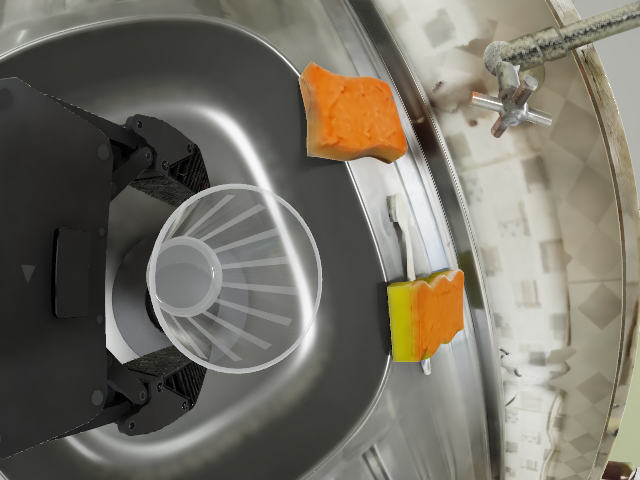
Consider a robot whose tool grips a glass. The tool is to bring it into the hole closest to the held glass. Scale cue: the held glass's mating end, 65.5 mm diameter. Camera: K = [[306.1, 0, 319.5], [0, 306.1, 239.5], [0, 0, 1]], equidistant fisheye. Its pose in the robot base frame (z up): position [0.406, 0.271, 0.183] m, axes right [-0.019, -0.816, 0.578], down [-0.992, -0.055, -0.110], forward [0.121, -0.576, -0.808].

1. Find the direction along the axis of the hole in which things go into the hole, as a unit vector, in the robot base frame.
[0.00, 0.00, -1.00]
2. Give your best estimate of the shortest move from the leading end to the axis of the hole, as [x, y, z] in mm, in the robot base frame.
[-21.1, -1.0, 0.0]
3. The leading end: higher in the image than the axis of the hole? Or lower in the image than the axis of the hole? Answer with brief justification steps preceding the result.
Leading end at (182, 276), hole at (183, 301)
Gap along the axis ≈ 2.6 mm
Pushed straight in, it lands at (181, 276)
Its miss has a component of 24.9 px up in the image
Scale that way ≈ 1.18 px/mm
Offset = 24.9 / 1.18 = 21.1 mm
So: Higher
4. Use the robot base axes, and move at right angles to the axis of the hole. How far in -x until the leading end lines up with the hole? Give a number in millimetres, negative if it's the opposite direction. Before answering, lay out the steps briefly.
Move right ≈ 1.5 mm, along [-0.02, -1.00, 0.00]
Move down in the image ≈ 21.0 mm, along [-1.00, 0.02, 0.00]
x: 1.5 × -0.02 + 21.0 × -1.0 = -21.0 mm
So: 21.0
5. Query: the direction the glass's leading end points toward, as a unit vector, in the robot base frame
[0.01, 0.06, -1.00]
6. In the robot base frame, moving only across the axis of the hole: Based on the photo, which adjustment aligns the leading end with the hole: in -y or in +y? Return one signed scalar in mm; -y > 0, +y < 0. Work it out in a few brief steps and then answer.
Move right ≈ 1.5 mm, along [-0.02, -1.00, 0.00]
Move down in the image ≈ 21.0 mm, along [-1.00, 0.02, 0.00]
y: 1.5 × -1.0 + 21.0 × 0.02 = -1.1 mm
So: 1.1
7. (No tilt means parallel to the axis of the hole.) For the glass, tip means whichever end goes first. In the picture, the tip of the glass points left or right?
left
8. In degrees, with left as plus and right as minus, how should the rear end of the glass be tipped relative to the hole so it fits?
+4°
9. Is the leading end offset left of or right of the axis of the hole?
Left
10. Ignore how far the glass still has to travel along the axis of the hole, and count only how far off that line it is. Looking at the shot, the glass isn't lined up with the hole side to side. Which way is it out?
Left
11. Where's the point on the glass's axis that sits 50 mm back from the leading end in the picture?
(198, 277)
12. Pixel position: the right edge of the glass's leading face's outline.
(215, 277)
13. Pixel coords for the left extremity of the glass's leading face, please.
(147, 274)
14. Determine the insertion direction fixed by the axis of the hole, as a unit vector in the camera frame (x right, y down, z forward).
[-0.58, 0.11, 0.81]
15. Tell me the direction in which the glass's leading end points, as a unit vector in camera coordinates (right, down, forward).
[-0.63, 0.10, 0.77]
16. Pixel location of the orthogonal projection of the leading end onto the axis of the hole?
(183, 301)
